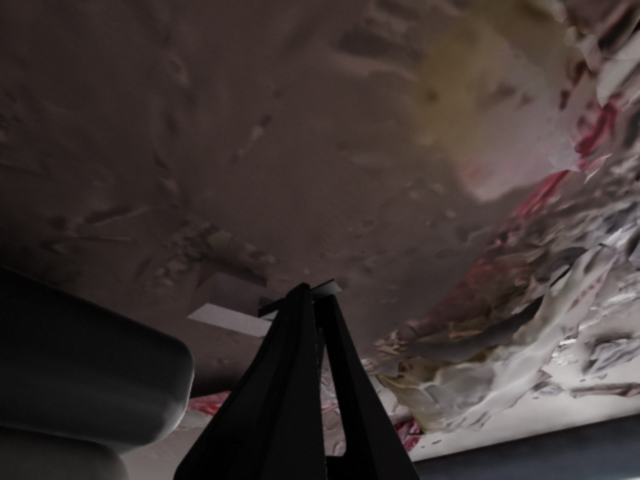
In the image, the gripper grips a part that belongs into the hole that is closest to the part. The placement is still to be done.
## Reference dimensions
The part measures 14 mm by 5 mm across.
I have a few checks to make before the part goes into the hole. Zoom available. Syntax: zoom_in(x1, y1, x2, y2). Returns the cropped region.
zoom_in(210, 280, 310, 380)
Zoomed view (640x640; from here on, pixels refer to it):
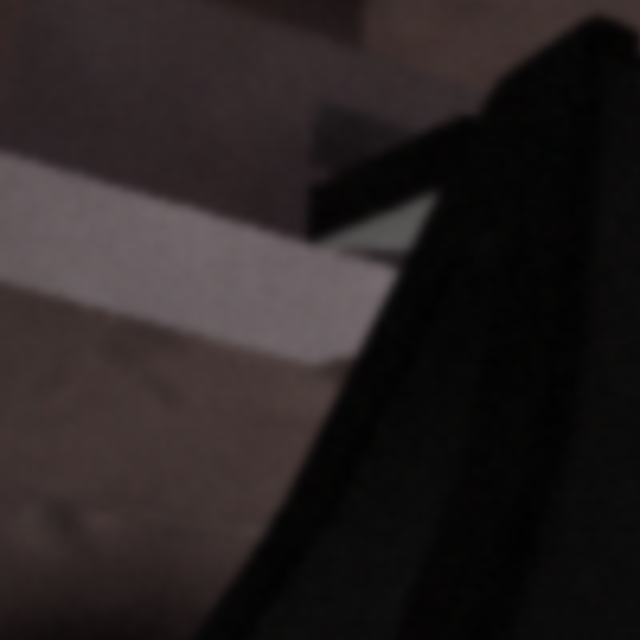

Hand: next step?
Twist the part 13° clockwise, as seen from its rear end. Move the part 5 mm toward the top of the picture and 7 mm to the far side. Then push it straight in.

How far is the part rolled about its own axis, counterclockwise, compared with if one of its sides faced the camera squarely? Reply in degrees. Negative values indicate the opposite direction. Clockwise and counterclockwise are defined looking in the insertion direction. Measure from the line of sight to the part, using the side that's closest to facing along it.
-23

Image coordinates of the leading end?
[378, 221]

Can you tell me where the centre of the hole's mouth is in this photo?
[388, 155]

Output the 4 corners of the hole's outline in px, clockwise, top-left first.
[322, 100], [466, 148], [454, 210], [306, 163]

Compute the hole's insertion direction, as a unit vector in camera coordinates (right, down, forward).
[-0.56, 0.35, 0.75]

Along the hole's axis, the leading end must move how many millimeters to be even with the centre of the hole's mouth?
6 mm

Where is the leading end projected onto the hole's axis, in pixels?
[420, 142]

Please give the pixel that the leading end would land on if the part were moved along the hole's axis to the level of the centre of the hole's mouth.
[346, 233]

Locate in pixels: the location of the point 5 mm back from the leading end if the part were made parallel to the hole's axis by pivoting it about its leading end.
[404, 212]
